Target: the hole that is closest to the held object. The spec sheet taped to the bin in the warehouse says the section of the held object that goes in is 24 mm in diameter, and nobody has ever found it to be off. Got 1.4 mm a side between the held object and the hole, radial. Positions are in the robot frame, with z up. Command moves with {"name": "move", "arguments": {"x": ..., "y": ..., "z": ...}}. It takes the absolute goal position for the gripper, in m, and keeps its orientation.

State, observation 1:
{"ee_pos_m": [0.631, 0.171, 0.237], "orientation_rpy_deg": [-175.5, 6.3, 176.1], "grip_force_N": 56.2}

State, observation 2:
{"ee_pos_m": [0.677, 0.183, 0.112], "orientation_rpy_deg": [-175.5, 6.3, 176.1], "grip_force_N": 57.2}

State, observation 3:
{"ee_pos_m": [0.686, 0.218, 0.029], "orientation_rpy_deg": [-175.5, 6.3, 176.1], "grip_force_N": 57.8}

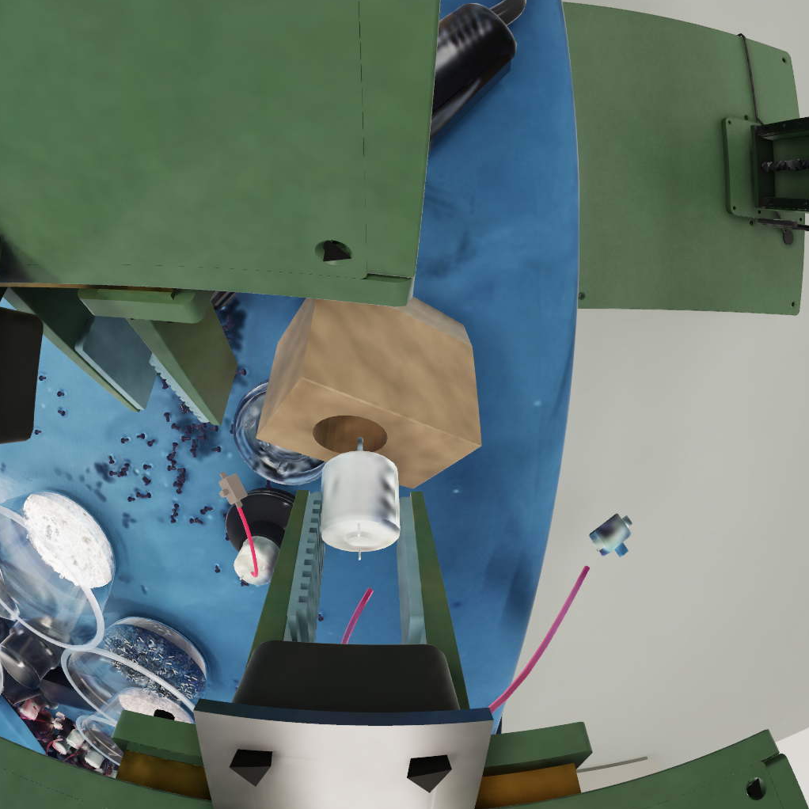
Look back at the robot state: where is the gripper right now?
[0.686, 0.218, 0.029]
